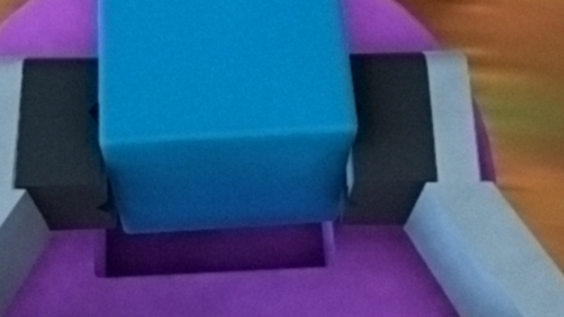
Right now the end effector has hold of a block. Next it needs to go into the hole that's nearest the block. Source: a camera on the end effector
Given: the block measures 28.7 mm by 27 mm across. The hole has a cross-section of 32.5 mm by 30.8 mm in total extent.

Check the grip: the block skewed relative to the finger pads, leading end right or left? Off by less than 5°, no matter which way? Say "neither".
neither

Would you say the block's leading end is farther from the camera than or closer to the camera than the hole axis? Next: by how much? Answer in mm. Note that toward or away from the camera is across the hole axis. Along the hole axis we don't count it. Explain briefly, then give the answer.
Leading end at (226, 138), hole at (211, 167)
Gap along the axis ≈ 3.3 mm
Pushed straight in, it lands at (226, 148)
Its miss has a component of 18.6 px farther from the camera
Scale that way ≈ 6.39 px/mm
Offset = 18.6 / 6.39 = 2.9 mm
Answer: 2.9 mm farther

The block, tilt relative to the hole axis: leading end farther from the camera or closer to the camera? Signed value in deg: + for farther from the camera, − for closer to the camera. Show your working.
If it were straight, the block would be seen about 27° from end-on
It's seen about 26° from end-on
Its back end leans 27 - 26 = 1° closer to the camera, so its leading end points farther from the camera
Answer: 1

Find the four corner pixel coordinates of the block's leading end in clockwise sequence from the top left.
(121, 59), (319, 49), (338, 222), (123, 236)

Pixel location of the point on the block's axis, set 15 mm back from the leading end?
(224, 87)

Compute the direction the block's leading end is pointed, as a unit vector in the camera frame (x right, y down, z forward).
[-0.02, 0.46, 0.89]

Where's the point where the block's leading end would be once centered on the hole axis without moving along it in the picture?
(211, 157)
